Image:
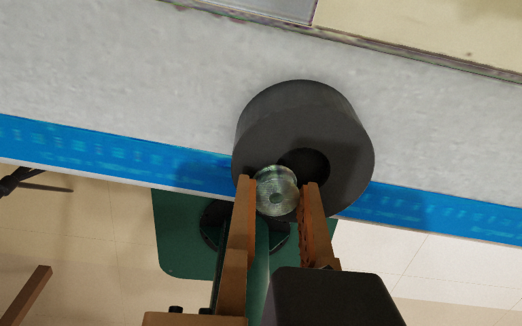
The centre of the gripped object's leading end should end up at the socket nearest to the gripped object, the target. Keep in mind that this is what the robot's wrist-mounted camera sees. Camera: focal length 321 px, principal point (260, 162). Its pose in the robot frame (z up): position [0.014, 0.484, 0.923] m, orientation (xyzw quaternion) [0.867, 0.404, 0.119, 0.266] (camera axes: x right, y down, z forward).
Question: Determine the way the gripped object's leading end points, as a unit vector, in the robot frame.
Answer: [-0.02, -0.05, -1.00]
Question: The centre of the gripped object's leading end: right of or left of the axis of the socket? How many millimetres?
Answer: Left, 13.0 mm
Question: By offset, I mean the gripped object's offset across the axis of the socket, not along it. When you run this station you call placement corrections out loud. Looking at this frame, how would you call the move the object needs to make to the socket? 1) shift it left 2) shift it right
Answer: 2
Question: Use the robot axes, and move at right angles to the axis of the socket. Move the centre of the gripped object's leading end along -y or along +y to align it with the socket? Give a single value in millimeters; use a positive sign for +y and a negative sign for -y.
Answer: 13.1
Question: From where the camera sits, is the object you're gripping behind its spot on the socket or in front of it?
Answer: Behind
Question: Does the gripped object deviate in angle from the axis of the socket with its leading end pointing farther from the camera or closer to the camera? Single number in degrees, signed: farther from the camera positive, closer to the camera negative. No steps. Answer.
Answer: 1
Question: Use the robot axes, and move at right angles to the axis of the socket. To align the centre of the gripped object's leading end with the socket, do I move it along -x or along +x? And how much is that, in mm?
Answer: +x, 3.8 mm
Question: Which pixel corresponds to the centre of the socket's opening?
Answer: (302, 171)
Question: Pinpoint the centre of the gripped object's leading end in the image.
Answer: (274, 183)
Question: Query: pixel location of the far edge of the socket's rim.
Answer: (303, 193)
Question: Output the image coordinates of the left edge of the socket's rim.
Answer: (274, 174)
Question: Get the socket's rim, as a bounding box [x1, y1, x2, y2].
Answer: [274, 147, 330, 193]
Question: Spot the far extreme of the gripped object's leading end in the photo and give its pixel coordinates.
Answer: (276, 200)
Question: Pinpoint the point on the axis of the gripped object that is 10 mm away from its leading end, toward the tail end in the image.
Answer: (275, 197)
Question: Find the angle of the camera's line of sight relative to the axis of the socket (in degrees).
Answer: 36 degrees
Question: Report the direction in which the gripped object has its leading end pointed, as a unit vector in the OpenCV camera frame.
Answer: [-0.04, -0.54, 0.84]
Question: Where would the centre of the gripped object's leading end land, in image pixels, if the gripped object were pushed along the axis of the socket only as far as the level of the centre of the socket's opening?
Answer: (274, 181)
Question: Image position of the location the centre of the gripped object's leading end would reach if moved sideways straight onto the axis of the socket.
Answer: (302, 173)
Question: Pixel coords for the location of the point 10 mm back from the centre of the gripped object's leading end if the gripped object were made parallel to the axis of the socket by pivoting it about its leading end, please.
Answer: (274, 197)
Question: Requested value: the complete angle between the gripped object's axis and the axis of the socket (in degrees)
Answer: 3 degrees
